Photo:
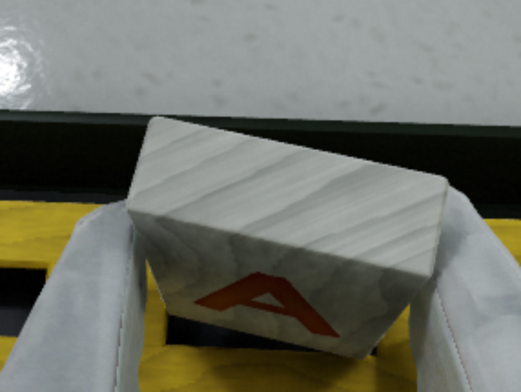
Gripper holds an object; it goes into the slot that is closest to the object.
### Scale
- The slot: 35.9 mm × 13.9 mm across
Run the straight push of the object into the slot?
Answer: No. Swing the object's top 12.1° further from the camera, pivoting on its lower end. Roll it 10.5° anticlockwise, as seen from its top. Then slide it straight in.
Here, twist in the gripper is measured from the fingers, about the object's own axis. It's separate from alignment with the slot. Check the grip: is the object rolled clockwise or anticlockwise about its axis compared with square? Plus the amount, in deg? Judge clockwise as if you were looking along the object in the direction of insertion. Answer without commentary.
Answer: Clockwise, 14.1°
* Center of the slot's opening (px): (271, 311)
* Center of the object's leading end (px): (272, 303)
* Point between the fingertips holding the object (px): (275, 236)
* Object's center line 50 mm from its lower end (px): (284, 210)
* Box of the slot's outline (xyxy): [162, 269, 379, 355]
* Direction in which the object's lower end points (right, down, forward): [0.06, 0.27, 0.96]
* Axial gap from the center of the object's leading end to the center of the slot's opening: 4 mm
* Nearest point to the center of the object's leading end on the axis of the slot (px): (272, 301)
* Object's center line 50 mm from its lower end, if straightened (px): (281, 129)
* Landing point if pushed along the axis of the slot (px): (271, 313)
